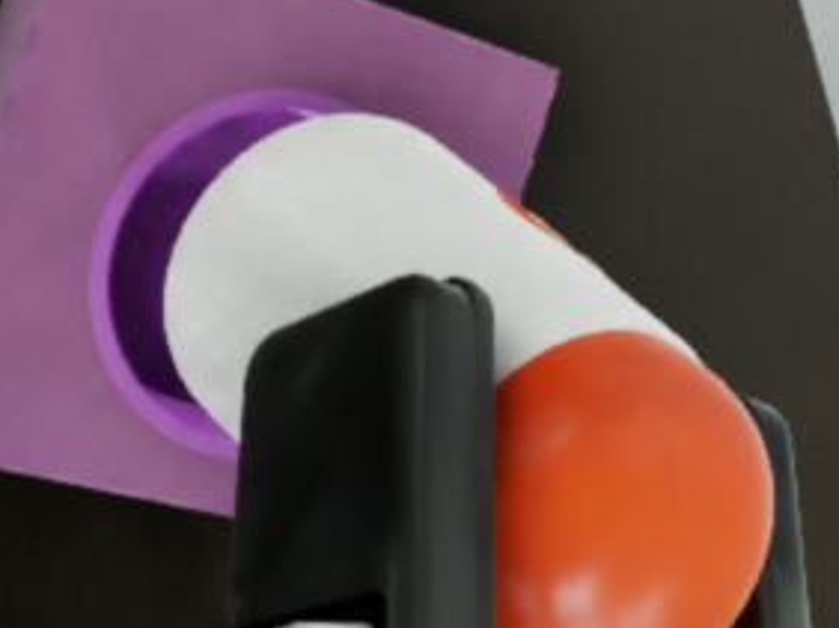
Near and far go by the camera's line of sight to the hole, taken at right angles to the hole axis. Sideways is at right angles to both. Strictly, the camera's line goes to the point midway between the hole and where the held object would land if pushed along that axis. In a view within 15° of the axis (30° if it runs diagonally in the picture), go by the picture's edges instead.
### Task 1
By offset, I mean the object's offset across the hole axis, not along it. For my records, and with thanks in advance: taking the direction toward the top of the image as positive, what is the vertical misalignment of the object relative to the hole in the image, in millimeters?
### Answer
+2.5 mm
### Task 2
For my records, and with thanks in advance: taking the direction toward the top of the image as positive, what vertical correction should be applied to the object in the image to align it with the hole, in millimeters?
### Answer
-2.5 mm
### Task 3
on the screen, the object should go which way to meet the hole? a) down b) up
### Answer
a
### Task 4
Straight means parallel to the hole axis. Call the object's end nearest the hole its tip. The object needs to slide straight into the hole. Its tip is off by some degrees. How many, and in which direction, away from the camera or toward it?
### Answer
13 degrees, toward the camera.
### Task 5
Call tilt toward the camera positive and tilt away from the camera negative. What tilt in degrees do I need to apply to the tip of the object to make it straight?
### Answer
-13°
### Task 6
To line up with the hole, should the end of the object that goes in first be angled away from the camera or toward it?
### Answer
away
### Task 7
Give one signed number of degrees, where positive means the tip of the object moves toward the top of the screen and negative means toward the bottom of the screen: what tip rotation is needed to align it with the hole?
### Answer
-9
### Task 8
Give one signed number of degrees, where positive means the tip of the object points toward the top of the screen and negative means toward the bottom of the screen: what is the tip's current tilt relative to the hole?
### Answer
9
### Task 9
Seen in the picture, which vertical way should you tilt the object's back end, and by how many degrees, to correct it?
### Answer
Up, 9°
